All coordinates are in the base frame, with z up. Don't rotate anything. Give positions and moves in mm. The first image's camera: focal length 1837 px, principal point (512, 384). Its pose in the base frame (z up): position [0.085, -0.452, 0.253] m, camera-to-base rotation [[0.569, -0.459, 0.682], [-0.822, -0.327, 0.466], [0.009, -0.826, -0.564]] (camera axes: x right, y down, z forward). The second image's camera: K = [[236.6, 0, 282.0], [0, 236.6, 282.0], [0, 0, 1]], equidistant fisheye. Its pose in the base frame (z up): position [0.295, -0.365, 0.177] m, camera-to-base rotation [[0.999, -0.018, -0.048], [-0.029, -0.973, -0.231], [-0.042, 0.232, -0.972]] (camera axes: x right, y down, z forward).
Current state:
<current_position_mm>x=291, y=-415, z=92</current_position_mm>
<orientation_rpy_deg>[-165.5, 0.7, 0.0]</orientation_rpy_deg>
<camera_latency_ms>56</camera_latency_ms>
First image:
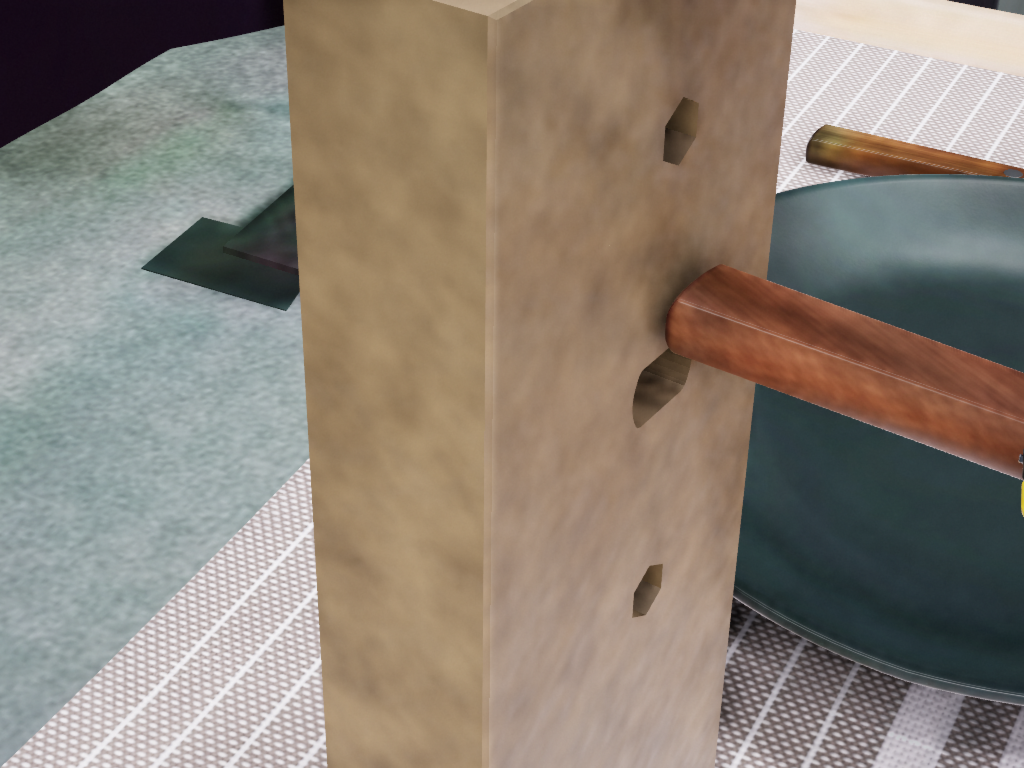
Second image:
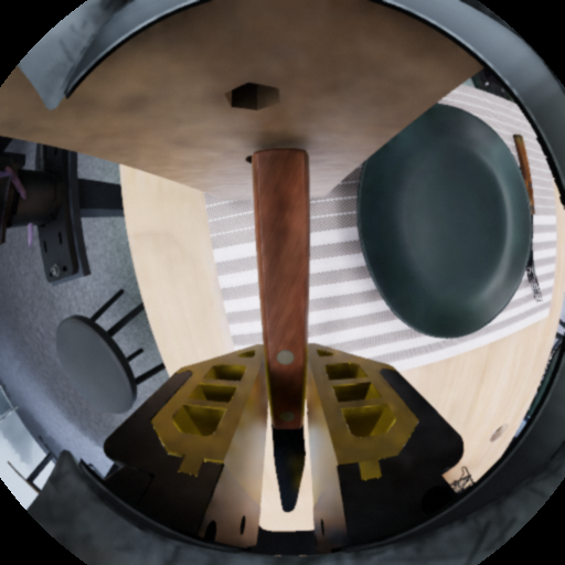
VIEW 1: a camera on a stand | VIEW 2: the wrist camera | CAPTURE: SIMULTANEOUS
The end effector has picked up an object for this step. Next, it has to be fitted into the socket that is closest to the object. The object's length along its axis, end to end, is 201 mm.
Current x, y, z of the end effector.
x=291, y=-415, z=92
